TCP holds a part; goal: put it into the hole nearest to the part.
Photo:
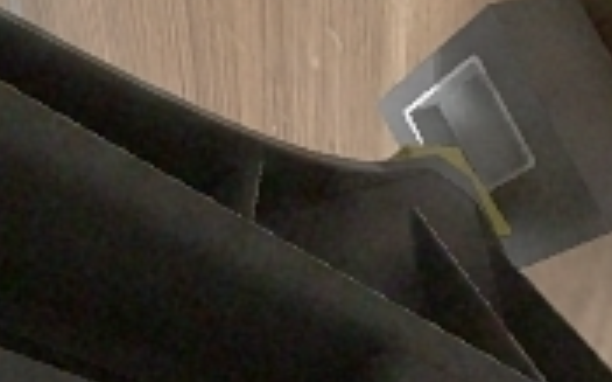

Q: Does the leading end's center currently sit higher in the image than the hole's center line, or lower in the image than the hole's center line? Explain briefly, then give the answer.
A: Leading end at [447, 217], hole at [465, 135]
Gap along the axis ≈ 7.6 mm
Pushed straight in, it lands at [466, 207]
Its miss has a component of 65.5 px toward the bottom of the picture
Scale that way ≈ 4.02 px/mm
Offset = 65.5 / 4.02 = 16.3 mm
Answer: Lower
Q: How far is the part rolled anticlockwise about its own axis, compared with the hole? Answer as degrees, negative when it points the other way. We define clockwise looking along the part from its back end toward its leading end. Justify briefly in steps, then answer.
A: Across its leading end, its midline runs from [422, 175] to [474, 260]
Matched to the hole, that would run from [428, 171] to [467, 264]
So it's rolled about 9° anticlockwise
Answer: 9
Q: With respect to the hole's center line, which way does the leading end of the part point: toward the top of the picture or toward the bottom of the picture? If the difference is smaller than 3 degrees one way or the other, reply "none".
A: Down
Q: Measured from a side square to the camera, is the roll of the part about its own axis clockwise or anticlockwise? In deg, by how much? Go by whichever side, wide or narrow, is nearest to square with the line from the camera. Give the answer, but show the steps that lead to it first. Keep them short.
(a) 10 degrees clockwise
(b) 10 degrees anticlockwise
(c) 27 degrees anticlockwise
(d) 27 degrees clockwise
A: Across its leading end, its midline runs from [422, 175] to [474, 260]
Square to the camera, that would run from [441, 166] to [454, 267]
So it's rolled about 27° anticlockwise
Answer: c
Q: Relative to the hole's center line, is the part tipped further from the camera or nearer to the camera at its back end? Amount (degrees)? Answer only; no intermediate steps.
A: Nearer, 18 degrees
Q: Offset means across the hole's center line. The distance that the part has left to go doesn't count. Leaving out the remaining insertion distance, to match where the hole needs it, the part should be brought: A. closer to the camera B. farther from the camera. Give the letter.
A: A
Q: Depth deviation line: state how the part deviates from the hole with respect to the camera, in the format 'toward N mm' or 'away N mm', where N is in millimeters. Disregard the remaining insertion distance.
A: away 9.5 mm
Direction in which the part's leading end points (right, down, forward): [0.53, -0.03, 0.85]
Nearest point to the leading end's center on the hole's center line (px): [445, 143]
